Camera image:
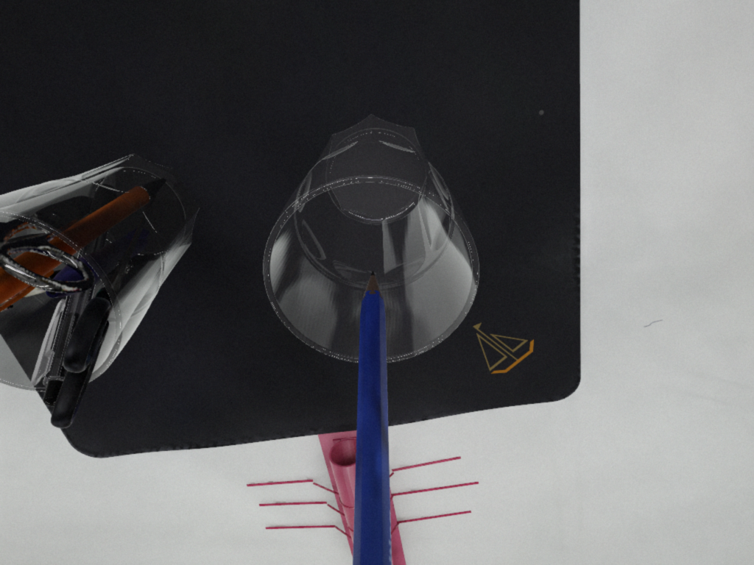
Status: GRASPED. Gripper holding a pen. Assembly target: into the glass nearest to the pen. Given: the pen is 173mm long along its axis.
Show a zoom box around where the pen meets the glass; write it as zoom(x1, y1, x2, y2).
zoom(160, 60, 510, 410)
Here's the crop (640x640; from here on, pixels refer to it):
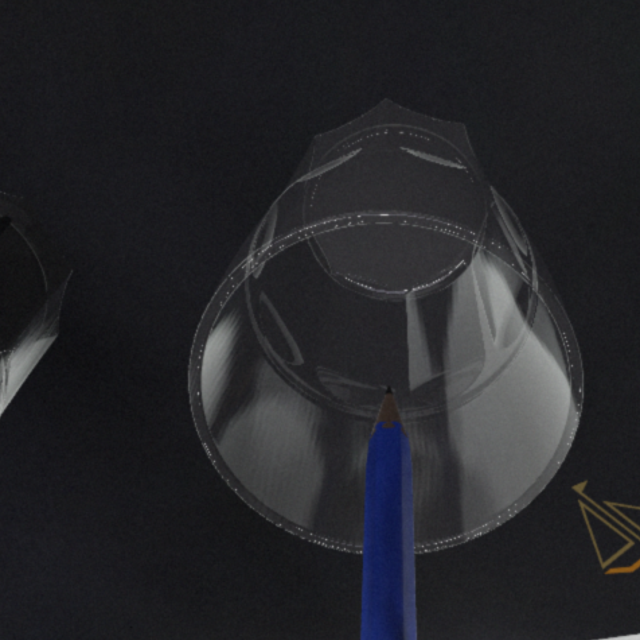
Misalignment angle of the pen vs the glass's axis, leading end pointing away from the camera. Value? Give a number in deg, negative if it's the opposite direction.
-6
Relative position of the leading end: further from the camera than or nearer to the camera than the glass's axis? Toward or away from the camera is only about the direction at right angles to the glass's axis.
nearer
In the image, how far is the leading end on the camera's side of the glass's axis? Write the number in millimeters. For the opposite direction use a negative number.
+5.7
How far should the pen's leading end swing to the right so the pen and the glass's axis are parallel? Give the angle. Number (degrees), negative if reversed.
+1
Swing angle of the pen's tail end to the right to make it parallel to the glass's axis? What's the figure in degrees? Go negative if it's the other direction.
-1
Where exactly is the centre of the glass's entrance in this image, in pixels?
(385, 401)
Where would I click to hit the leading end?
(389, 386)
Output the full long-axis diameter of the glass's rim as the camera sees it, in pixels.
372
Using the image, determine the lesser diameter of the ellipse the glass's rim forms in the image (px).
322
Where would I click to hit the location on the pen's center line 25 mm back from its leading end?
(389, 471)
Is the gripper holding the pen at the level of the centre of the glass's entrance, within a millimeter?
no
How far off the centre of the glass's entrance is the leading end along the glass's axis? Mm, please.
4.2 mm
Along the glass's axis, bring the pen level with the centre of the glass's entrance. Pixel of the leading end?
(389, 376)
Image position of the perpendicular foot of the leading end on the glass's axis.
(384, 412)
